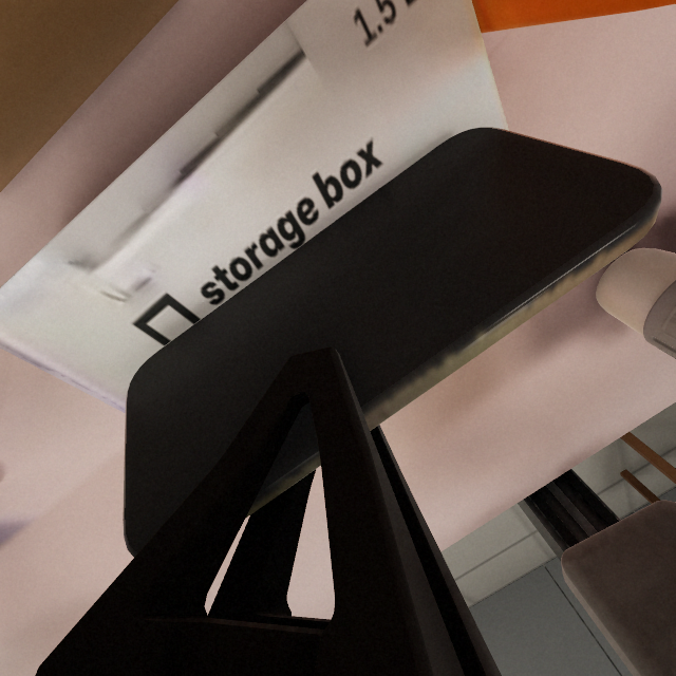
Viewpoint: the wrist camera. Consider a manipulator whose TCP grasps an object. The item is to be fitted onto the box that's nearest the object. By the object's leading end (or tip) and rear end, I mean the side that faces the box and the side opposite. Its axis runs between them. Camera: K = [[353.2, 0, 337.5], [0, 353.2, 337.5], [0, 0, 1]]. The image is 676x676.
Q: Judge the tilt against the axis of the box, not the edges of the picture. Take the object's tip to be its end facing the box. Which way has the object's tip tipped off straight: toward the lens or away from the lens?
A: Toward the lens, by 9.3°.
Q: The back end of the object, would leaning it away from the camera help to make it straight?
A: No
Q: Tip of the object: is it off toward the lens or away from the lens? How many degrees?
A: Toward the lens, 9.3°
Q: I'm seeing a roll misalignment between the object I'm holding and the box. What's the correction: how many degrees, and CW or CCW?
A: 4.8° CCW
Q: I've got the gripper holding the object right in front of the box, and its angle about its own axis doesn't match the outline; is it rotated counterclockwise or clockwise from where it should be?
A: It's rotated 4.8° clockwise from where it should be.
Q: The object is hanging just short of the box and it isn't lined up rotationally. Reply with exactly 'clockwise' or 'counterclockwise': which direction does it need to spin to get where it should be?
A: counterclockwise
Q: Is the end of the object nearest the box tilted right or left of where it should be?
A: left
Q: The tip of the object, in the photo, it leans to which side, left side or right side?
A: left
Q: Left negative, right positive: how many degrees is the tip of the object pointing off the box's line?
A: -5.4°
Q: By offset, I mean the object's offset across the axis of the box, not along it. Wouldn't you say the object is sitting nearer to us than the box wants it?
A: No
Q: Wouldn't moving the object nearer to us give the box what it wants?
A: Yes
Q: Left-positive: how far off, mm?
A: -8.6 mm
